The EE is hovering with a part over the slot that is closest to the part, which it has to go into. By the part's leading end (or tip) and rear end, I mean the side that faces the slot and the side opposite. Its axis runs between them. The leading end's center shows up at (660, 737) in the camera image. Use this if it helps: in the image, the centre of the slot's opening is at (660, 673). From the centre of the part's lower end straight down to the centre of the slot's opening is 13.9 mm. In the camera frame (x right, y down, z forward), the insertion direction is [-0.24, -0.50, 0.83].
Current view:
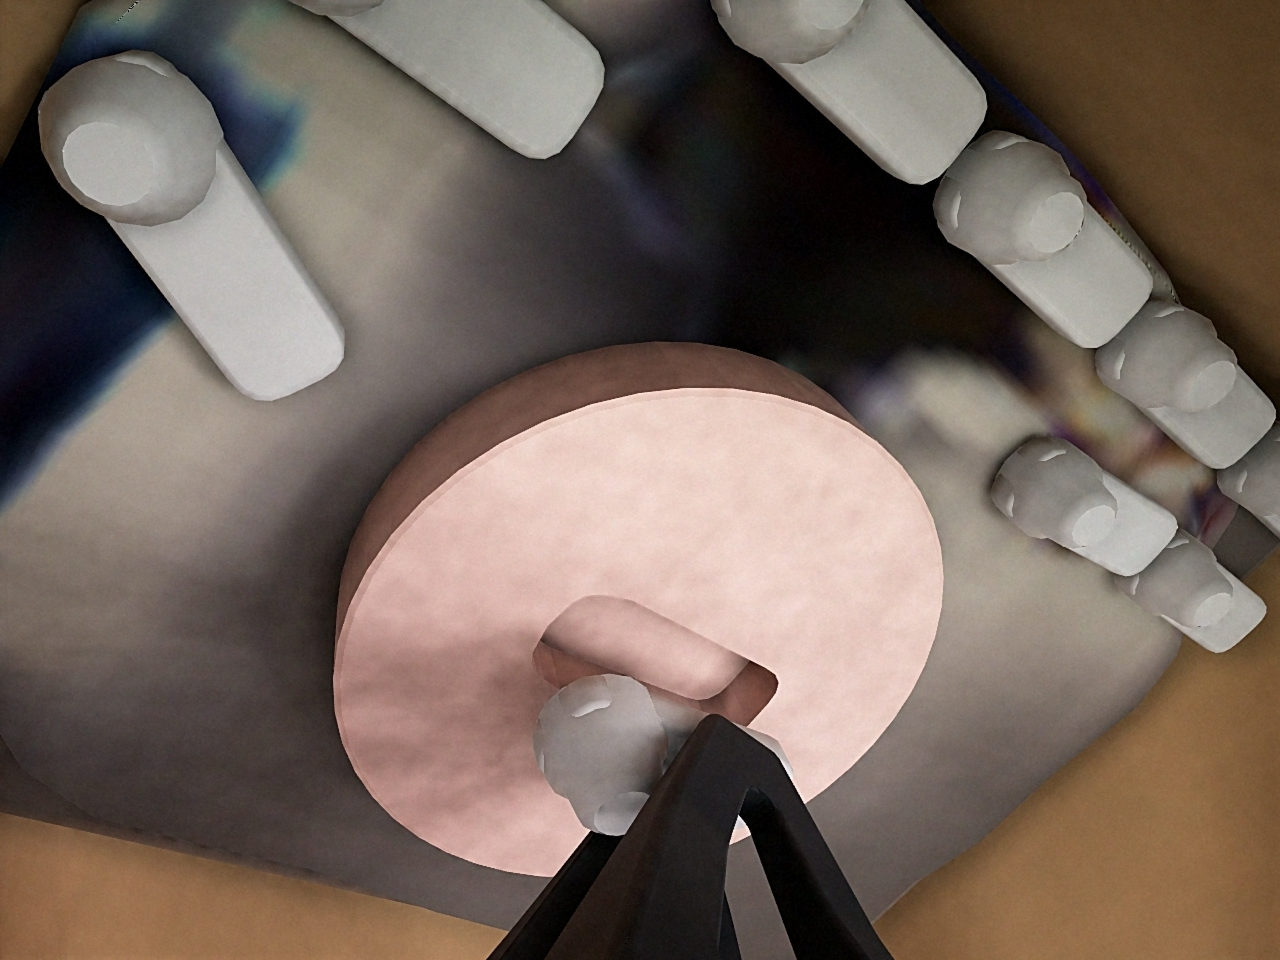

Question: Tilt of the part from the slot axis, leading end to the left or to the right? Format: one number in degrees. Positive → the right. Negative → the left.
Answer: -1

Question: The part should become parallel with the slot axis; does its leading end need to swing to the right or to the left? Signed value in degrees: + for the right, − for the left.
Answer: 1

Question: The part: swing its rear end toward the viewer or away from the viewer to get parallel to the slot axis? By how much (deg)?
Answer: 2° toward
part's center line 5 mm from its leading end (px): (669, 760)
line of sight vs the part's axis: 51°
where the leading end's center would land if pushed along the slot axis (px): (639, 679)
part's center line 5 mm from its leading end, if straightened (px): (668, 760)
